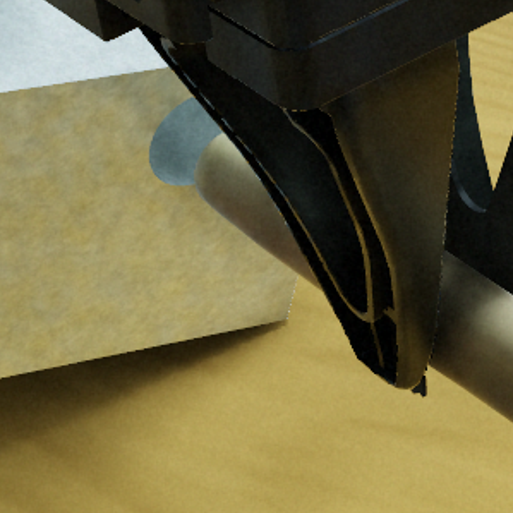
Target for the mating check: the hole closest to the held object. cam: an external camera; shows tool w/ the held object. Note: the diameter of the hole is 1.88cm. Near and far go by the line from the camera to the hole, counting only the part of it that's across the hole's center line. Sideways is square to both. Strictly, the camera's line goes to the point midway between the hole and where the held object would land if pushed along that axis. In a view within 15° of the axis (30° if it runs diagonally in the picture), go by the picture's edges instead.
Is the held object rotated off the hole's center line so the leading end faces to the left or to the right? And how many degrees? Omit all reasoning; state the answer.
left, 10 degrees

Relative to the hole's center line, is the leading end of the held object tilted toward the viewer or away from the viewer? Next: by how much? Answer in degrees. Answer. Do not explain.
away, 7 degrees

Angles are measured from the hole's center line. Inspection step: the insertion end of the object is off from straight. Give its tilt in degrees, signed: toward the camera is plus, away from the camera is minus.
-7°

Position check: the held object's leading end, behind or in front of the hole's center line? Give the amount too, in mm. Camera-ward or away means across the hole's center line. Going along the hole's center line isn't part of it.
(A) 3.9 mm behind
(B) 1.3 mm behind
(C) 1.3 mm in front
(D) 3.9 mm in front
A

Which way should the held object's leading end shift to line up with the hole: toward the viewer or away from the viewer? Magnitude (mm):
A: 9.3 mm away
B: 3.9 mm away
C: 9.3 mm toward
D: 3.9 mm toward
D

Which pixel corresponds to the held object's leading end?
(221, 163)

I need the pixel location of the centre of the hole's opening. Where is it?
(199, 138)

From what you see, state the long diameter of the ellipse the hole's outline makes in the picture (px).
114 px

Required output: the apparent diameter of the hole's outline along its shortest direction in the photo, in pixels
77 px

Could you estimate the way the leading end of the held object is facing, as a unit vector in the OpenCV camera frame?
[-0.54, -0.38, 0.75]

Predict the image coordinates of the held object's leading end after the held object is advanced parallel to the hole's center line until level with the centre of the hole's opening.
(210, 150)
